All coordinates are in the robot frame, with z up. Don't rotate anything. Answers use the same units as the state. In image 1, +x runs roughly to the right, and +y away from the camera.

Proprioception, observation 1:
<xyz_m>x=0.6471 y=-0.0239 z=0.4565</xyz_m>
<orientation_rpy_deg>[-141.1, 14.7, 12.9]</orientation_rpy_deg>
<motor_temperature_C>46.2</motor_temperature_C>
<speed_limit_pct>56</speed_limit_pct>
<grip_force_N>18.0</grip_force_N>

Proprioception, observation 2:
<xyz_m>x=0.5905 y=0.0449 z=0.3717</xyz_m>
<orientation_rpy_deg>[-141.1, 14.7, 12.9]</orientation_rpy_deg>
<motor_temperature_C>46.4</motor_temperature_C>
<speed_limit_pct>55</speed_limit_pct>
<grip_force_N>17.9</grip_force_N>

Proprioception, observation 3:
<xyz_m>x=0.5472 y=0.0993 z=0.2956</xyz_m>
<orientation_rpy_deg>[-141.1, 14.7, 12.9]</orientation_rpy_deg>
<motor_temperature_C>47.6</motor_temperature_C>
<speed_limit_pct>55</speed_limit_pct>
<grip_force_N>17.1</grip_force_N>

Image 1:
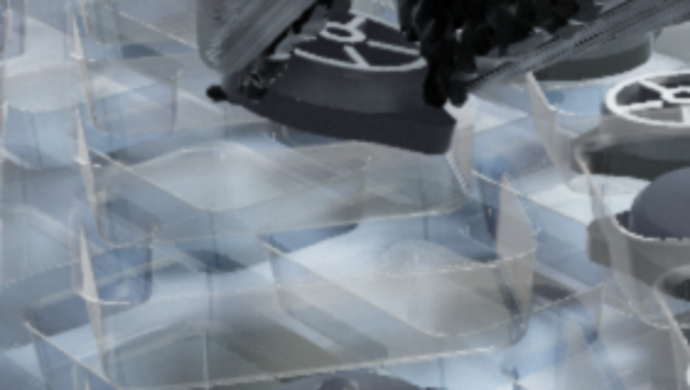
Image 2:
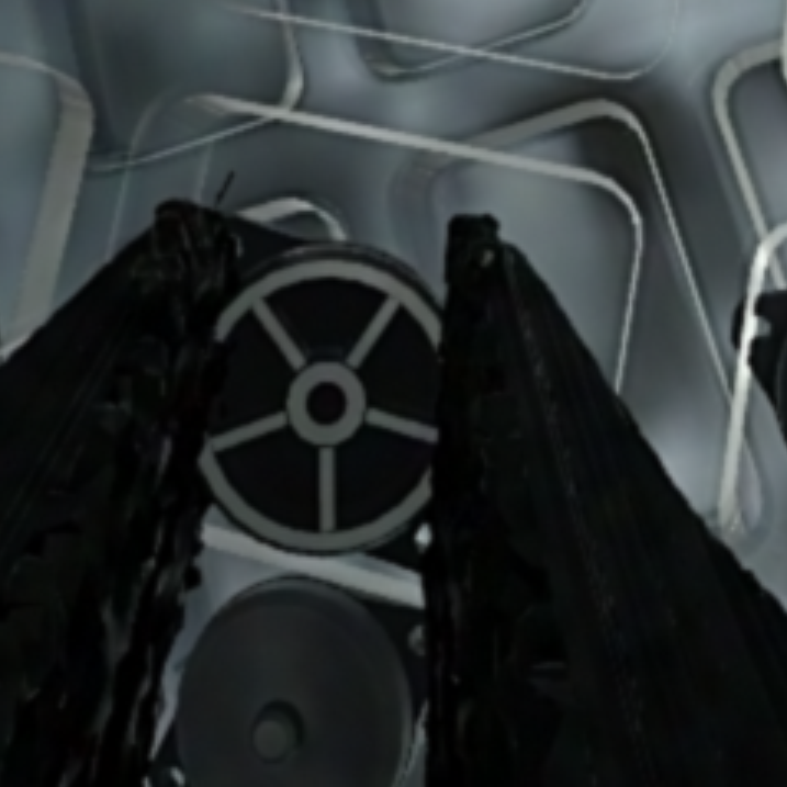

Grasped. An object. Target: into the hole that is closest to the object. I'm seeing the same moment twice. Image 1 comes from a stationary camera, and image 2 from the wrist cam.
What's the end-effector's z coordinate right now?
0.2956 m
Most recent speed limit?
55%
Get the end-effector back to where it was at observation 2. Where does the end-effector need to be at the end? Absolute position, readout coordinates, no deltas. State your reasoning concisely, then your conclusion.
Now at x=0.5472 y=0.0993 z=0.2956
Move by x=0.0433 y=-0.0544 z=0.0761
x: 0.5472 + 0.0433 = 0.5905
y: 0.0993 - 0.0544 = 0.0449
z: 0.2956 + 0.0761 = 0.3717
Answer: x=0.5905 y=0.0449 z=0.3717
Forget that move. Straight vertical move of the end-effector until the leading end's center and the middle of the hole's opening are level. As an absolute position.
x=0.5472 y=0.0993 z=0.2820
